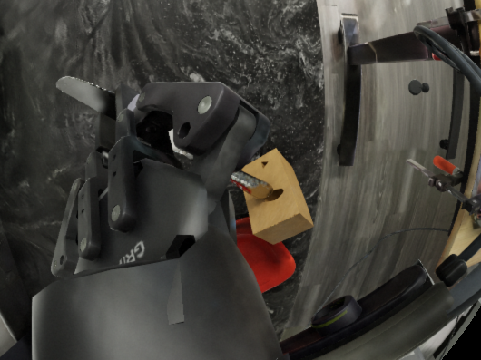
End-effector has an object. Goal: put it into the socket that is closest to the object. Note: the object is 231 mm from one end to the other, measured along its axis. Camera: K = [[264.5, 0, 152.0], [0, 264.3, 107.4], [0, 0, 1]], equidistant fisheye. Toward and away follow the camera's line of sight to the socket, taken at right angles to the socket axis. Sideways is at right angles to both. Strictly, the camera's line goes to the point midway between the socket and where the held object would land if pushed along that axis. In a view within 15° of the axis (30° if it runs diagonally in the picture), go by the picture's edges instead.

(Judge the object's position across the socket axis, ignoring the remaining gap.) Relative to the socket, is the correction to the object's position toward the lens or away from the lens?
Toward the lens

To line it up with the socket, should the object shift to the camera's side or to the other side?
the camera's side
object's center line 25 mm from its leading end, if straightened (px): (258, 186)

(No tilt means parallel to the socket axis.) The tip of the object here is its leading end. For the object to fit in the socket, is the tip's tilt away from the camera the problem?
No
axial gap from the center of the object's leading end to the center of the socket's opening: 0.4 mm
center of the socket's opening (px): (274, 195)

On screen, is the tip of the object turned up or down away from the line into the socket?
up

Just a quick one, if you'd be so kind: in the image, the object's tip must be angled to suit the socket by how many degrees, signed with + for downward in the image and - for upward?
+6°
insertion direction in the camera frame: [0.70, 0.56, 0.43]
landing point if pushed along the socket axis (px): (268, 194)
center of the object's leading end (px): (268, 194)
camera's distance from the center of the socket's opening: 29.0 cm
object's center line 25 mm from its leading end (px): (256, 187)
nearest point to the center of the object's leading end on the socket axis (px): (273, 195)
